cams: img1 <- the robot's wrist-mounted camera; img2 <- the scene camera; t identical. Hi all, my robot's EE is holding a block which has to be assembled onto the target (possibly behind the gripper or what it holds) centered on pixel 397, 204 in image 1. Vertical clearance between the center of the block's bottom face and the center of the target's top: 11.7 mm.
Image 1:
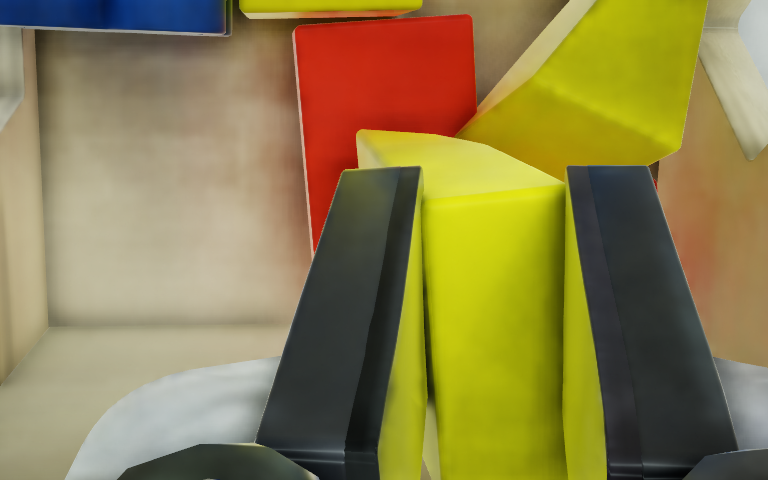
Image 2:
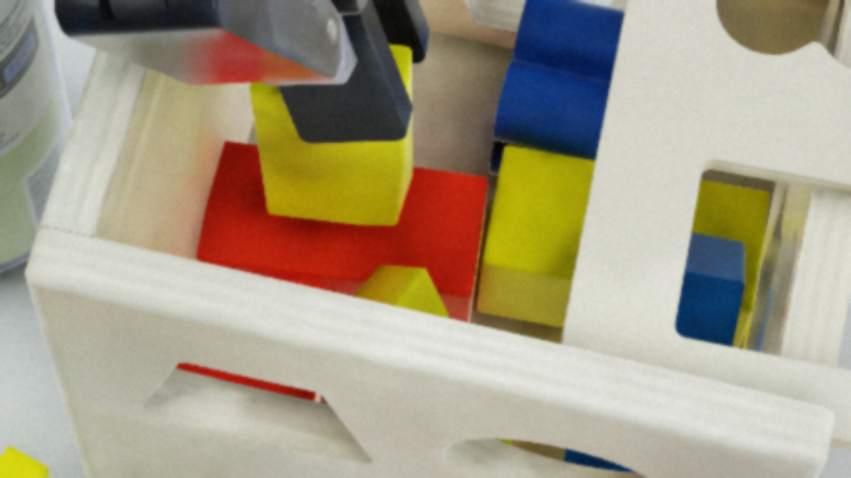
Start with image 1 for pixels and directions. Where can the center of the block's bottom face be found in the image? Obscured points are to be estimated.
[408, 221]
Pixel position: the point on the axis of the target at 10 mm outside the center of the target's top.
[405, 215]
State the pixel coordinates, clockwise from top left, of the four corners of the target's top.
[292, 24], [474, 12], [491, 367], [324, 384]
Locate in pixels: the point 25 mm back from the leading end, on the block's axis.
[438, 259]
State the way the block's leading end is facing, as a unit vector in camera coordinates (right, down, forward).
[-0.13, -0.21, 0.97]
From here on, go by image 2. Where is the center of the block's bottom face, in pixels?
[340, 194]
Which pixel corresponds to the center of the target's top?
[343, 216]
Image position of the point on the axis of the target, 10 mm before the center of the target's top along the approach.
[343, 197]
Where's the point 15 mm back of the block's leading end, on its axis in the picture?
[338, 164]
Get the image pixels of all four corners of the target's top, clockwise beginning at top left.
[217, 137], [489, 174], [472, 296], [194, 258]
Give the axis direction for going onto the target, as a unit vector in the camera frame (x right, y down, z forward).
[-0.02, 0.40, 0.92]
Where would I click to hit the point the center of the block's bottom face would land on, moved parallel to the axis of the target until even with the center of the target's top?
[340, 216]
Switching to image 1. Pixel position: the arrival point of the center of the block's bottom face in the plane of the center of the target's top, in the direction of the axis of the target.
[398, 208]
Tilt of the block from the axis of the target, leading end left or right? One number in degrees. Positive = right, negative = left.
-1
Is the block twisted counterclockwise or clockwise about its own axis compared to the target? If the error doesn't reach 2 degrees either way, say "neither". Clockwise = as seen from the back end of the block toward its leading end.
neither
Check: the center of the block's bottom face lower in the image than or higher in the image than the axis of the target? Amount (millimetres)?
0.6 mm lower
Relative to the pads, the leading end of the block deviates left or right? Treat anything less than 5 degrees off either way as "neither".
Left
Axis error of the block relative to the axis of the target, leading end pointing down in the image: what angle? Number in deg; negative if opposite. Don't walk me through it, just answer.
-1
